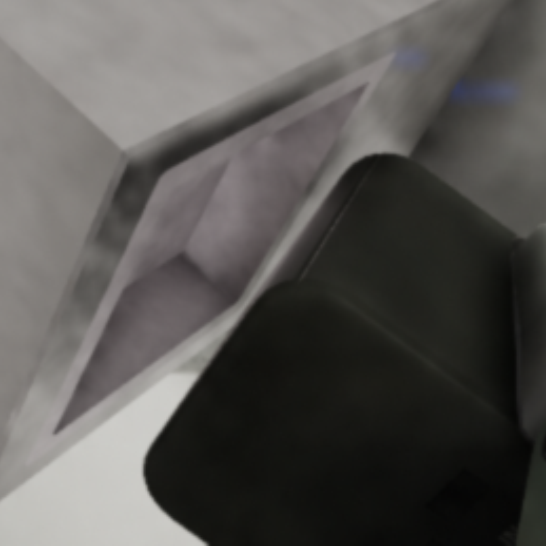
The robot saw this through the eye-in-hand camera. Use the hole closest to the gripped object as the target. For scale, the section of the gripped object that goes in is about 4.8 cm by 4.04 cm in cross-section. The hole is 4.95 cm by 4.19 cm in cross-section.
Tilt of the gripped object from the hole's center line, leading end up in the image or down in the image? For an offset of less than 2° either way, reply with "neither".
down
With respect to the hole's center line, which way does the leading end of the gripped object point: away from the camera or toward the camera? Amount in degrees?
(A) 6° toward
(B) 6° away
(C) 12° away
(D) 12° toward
D
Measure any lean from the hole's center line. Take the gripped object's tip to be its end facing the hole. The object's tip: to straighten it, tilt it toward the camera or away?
Away, by 12°.
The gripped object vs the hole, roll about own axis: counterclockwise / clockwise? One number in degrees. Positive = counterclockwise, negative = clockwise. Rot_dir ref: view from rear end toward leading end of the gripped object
-8
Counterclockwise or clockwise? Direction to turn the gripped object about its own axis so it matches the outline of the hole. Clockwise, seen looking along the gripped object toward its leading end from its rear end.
counterclockwise
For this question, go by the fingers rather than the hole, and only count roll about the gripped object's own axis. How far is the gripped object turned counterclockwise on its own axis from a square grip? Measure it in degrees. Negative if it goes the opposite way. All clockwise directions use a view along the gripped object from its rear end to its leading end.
1
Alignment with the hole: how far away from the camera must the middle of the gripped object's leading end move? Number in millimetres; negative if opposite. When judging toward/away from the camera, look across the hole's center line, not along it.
-9.4
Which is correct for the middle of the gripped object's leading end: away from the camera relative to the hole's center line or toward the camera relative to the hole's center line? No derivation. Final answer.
away
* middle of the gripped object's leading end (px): x=252, y=298
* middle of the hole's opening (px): x=211, y=258
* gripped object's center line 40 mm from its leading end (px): x=478, y=462
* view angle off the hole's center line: 75°
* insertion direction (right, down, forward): [-0.73, -0.65, 0.21]
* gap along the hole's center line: 6.0 mm
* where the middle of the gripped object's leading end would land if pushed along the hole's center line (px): x=222, y=270
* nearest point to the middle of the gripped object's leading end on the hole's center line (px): x=243, y=287
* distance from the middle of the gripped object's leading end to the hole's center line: 9.4 mm
